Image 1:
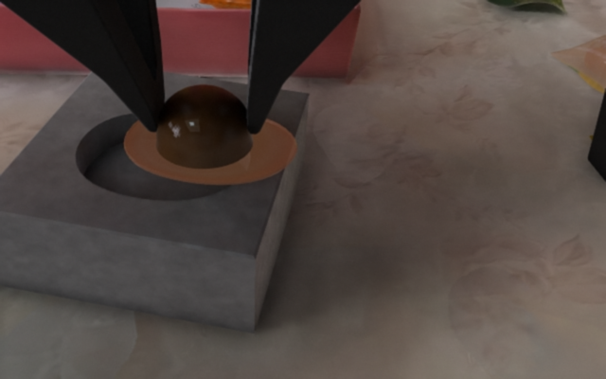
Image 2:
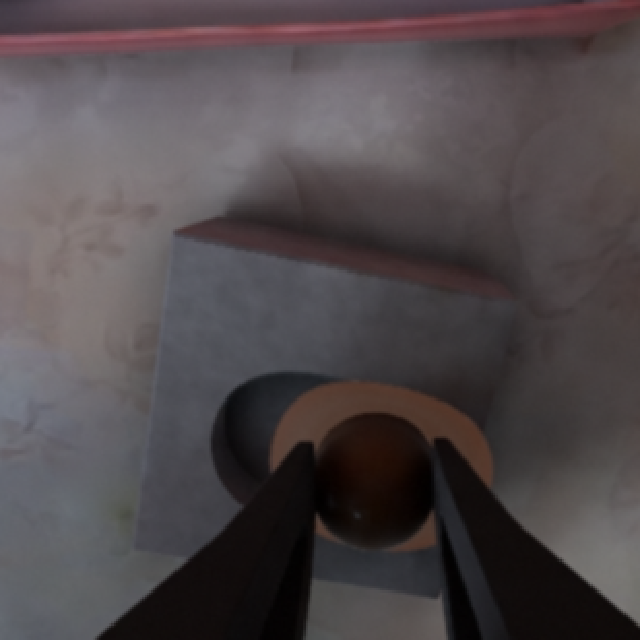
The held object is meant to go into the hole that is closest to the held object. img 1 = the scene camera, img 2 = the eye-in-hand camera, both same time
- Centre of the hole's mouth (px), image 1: (164, 151)
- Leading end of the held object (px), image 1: (211, 142)
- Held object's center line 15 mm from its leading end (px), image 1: (209, 96)
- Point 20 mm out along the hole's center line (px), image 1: (158, 93)
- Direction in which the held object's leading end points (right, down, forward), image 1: [-0.06, 0.80, 0.59]
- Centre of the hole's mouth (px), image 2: (322, 452)
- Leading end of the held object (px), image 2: (382, 463)
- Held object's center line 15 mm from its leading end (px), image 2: (383, 502)
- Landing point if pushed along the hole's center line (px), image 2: (382, 453)
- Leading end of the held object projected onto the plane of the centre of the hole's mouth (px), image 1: (212, 154)

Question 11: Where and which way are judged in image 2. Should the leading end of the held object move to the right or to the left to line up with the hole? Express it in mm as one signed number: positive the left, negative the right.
13.9

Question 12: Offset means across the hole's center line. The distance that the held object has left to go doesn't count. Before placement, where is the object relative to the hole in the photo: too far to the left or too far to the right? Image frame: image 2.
It's too far to the right.

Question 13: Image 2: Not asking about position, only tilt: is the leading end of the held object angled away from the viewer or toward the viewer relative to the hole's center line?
Away

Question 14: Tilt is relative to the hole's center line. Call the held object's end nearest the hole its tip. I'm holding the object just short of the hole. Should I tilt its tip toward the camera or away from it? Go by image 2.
Toward the camera.

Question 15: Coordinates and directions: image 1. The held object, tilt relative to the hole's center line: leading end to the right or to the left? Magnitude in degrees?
Left, 0.5 deg
